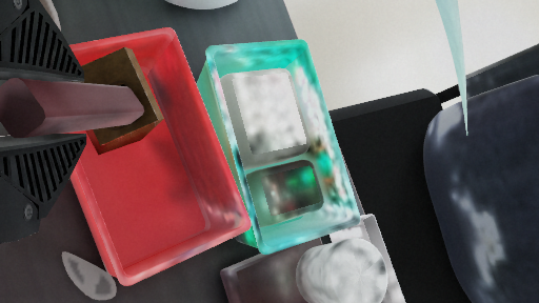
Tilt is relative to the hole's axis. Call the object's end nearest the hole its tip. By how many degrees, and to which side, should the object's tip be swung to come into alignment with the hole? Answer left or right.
6.3 degrees, left
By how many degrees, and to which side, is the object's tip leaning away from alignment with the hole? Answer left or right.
6.3 degrees, right
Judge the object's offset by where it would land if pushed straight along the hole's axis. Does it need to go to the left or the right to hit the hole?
left
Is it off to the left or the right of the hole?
right
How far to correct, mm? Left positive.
6 mm
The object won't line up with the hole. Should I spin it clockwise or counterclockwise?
Spin it 11.5° clockwise.
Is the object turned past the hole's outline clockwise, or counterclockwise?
counterclockwise
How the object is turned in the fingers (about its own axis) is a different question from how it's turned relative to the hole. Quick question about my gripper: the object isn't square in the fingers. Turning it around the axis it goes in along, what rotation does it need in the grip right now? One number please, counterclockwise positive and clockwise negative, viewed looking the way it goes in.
-34.9°
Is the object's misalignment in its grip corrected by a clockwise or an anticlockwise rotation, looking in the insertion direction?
Clockwise
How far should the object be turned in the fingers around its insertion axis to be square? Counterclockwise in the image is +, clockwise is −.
-34.9°
